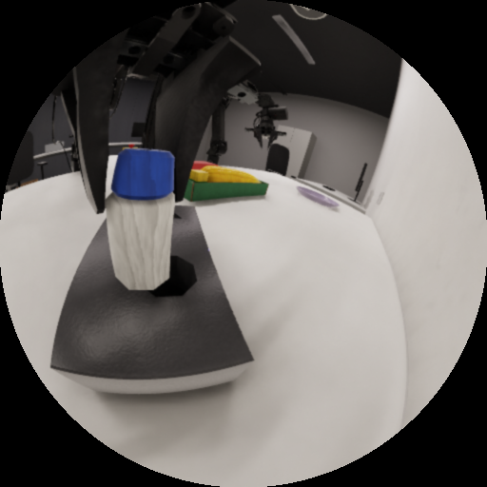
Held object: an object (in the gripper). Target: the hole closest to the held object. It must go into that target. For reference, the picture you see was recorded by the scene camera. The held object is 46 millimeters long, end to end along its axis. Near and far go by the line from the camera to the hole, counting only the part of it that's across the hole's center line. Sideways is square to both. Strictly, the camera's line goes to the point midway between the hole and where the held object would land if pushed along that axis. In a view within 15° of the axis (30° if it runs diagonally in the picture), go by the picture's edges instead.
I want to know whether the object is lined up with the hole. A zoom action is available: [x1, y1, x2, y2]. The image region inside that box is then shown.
[10, 150, 290, 430]
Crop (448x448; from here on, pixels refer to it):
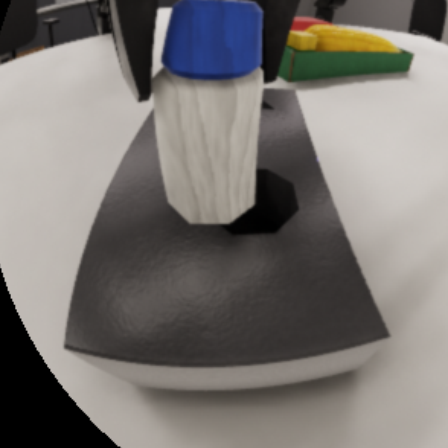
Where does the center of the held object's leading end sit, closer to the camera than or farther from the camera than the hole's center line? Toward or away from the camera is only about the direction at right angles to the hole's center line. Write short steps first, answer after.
Leading end at (212, 195), hole at (251, 197)
Gap along the axis ≈ 8.6 mm
Pushed straight in, it lands at (216, 218)
Its miss has a component of 17.4 px closer to the camera
Scale that way ≈ 2.51 px/mm
Offset = 17.4 / 2.51 = 6.9 mm
=> closer
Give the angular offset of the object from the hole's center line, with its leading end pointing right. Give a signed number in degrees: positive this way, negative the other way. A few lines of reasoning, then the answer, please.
Leading end at (212, 195)
30 mm back along its center line: (209, 80)
If it were straight, that would be at (202, 81)
The difference has a component of 6.9 px right
At about 4.78 px/mm, that's 6.9 / 4.78 = 1.4 mm
Its upper end leans asin(1.4 / 30) = 3° that way, so its leading end points left
=> -3
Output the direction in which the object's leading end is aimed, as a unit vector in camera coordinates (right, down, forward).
[-0.28, 0.84, 0.46]
